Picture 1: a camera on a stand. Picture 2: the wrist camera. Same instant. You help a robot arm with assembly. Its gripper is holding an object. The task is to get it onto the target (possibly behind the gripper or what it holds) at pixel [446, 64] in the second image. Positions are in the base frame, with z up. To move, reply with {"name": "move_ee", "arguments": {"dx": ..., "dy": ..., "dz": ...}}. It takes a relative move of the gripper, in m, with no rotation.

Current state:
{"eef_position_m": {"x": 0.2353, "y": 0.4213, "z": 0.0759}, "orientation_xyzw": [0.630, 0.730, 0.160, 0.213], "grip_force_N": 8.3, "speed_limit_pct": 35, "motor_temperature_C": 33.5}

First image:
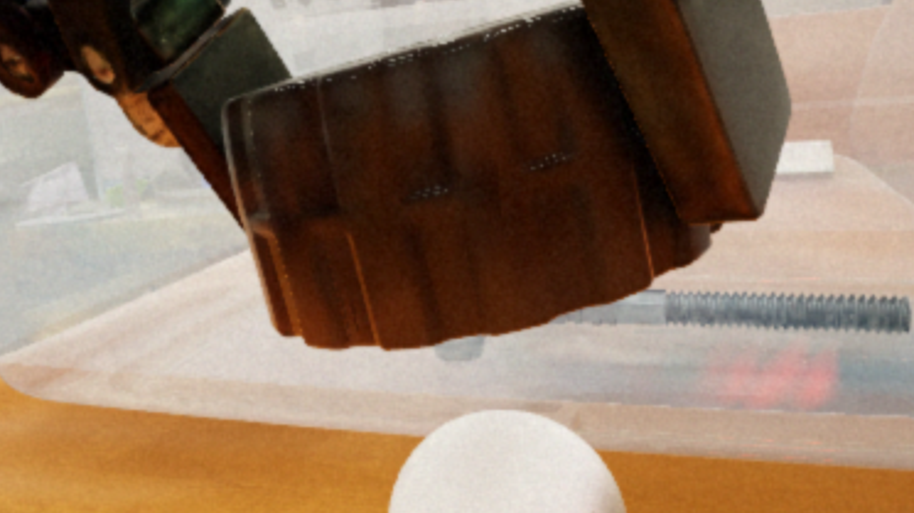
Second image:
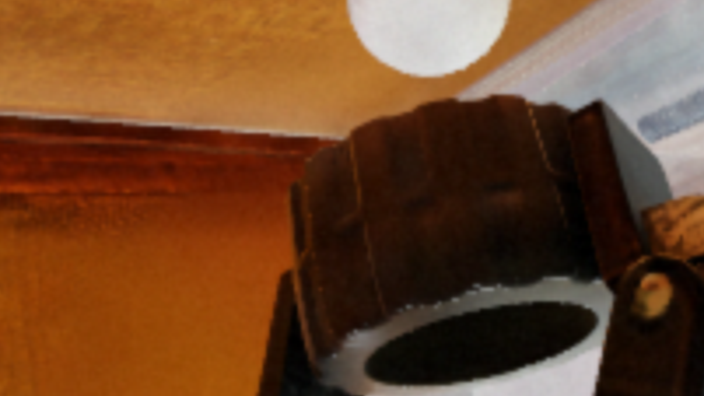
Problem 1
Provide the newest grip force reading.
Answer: 8.3 N
